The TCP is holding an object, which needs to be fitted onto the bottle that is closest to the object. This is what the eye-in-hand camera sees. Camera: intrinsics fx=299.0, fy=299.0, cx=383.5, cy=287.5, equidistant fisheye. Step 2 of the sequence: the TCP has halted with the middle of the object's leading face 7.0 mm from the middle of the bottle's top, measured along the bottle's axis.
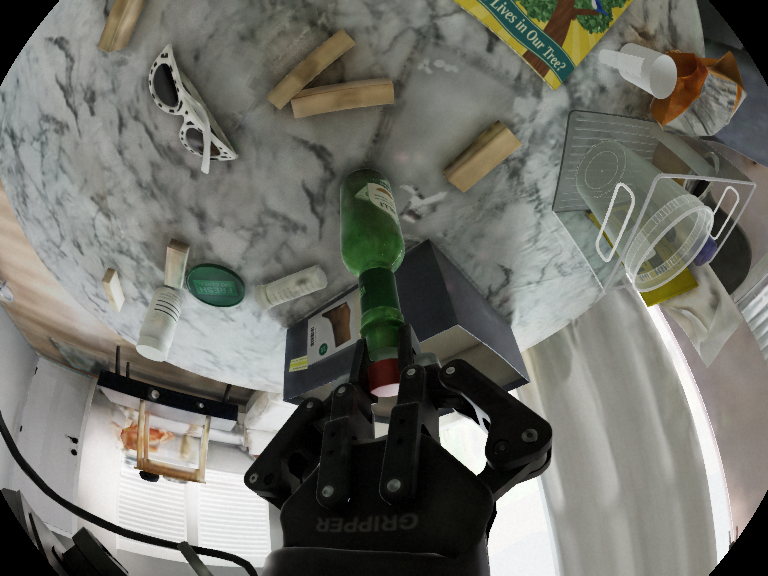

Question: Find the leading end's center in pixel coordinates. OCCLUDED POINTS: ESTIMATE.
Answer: [388, 366]
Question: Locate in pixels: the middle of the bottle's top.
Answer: [386, 355]
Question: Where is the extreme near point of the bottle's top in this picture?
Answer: [385, 346]
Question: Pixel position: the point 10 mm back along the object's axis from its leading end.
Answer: [390, 383]
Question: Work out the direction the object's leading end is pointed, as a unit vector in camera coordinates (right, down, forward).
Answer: [-0.14, -0.79, 0.60]
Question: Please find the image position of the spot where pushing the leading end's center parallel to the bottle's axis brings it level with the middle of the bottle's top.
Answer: [386, 355]
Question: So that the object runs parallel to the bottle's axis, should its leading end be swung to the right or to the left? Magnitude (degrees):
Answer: 1 degree right
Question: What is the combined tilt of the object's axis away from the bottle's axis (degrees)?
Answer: 2
